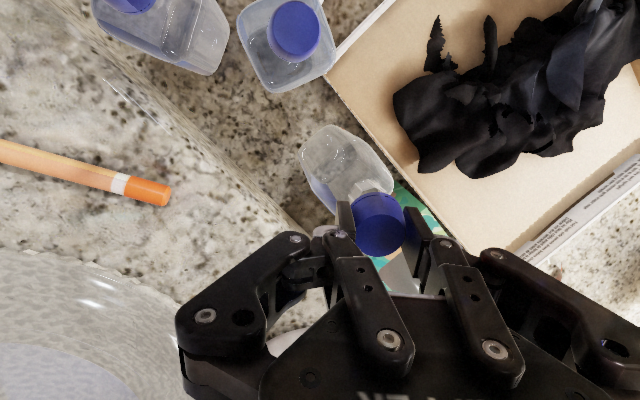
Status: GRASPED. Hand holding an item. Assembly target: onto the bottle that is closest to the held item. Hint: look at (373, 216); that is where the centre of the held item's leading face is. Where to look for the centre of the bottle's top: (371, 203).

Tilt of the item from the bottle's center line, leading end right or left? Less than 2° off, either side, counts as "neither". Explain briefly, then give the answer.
Leading end at (373, 216)
20 mm back along its center line: (379, 234)
If it were straight, that would be at (386, 231)
The difference has a component of 6.8 px left
At about 1.88 px/mm, that's 6.8 / 1.88 = 3.6 mm
Its rear end leans asin(3.6 / 20) = 10° that way, so its leading end points right
Answer: Right

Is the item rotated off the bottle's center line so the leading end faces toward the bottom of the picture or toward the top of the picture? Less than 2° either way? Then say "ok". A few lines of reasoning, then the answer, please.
Leading end at (373, 216)
20 mm back along its center line: (379, 234)
If it were straight, that would be at (386, 231)
The difference has a component of 3.1 px toward the bottom of the picture
At about 1.79 px/mm, that's 3.1 / 1.79 = 1.7 mm
Its rear end leans asin(1.7 / 20) = 5° that way, so its leading end points toward the top of the picture
Answer: Up

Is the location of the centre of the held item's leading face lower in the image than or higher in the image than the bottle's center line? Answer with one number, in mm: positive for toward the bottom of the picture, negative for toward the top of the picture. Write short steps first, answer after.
Leading end at (373, 216), bottle at (371, 203)
Gap along the axis ≈ 38.8 mm
Pushed straight on, it lands at (355, 195)
Its miss has a component of 8.7 px toward the top of the picture
Scale that way ≈ 1.37 px/mm
Offset = 8.7 / 1.37 = 6.4 mm
Answer: -6.4

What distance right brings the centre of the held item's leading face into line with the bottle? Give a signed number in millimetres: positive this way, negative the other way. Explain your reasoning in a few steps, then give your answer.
Leading end at (373, 216), bottle at (371, 203)
Gap along the axis ≈ 38.8 mm
Pushed straight on, it lands at (355, 195)
Its miss has a component of 17.1 px left
Scale that way ≈ 1.39 px/mm
Offset = 17.1 / 1.39 = 12.3 mm
Answer: 12.3
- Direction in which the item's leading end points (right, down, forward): [0.02, -0.41, 0.91]
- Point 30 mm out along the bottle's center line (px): (387, 219)
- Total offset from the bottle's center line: 13.8 mm
